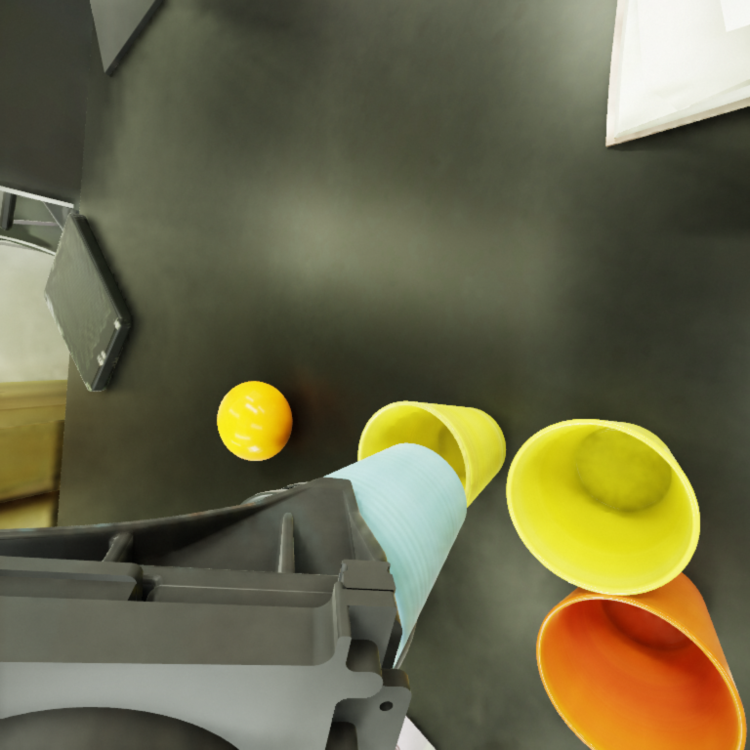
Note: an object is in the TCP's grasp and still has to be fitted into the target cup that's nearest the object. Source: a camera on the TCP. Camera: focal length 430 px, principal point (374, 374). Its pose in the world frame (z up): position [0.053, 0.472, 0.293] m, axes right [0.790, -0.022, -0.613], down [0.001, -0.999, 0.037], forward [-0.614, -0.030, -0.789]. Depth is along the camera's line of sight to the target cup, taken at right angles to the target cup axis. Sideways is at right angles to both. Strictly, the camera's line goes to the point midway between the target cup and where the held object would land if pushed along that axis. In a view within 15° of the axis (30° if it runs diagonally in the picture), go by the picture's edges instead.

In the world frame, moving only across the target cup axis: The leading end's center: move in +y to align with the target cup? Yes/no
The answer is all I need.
yes

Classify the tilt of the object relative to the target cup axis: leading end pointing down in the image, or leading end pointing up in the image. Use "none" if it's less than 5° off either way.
up

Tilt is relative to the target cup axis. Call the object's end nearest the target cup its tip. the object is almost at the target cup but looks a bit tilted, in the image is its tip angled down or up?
its tip is angled up.

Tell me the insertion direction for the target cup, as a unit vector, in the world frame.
[0.00, 0.00, -1.00]

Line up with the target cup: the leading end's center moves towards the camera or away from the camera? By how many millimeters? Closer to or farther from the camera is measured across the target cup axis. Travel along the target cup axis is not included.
away, 12 mm

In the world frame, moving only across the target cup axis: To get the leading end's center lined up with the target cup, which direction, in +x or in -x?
-x

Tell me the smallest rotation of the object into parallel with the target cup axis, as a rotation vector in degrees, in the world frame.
[-14, -1, 0]
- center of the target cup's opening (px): (408, 467)
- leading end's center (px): (420, 489)
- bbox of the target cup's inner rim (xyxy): [360, 405, 465, 530]
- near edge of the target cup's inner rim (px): (459, 445)
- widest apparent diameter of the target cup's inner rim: 129 px
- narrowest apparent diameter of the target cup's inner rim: 100 px
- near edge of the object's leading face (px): (459, 475)
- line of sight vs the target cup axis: 36°
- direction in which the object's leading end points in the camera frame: [0.58, -0.28, 0.77]
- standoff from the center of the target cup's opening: 14 mm
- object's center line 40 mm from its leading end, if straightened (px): (374, 510)
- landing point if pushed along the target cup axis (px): (433, 483)
